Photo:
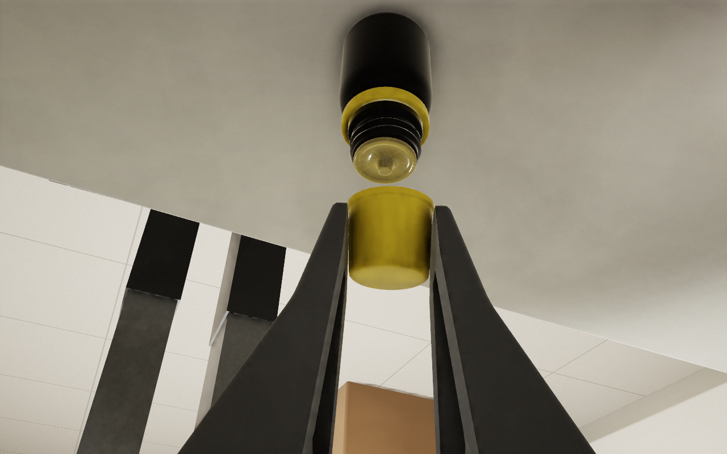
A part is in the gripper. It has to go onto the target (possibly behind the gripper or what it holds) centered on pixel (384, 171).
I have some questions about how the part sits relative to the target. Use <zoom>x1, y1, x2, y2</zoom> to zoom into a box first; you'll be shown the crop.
<zoom>280, 130, 480, 330</zoom>
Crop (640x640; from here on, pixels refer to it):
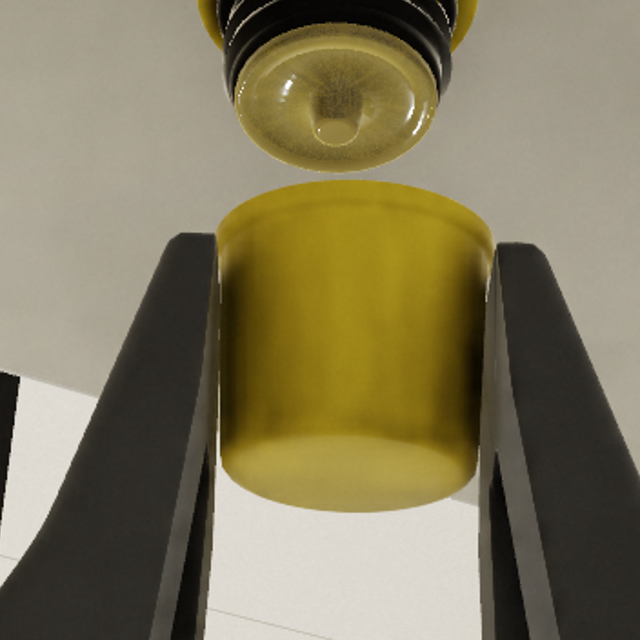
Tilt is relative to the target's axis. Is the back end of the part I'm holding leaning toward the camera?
No.
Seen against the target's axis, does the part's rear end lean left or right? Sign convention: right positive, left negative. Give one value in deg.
-1
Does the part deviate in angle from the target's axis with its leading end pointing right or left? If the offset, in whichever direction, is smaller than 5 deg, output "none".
none
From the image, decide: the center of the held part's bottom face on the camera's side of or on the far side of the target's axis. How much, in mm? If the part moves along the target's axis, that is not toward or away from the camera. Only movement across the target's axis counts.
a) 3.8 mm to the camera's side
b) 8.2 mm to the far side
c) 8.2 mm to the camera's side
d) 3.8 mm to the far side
b
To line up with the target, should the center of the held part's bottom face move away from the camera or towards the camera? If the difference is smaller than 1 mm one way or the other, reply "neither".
towards
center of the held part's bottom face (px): (354, 244)
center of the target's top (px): (335, 133)
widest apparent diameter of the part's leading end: 280 px
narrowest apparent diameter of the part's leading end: 124 px
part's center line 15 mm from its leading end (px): (349, 424)
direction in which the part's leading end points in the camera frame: [0.04, -0.91, 0.41]
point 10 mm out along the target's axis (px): (334, 233)
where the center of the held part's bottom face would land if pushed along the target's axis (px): (354, 204)
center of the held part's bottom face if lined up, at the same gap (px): (335, 173)
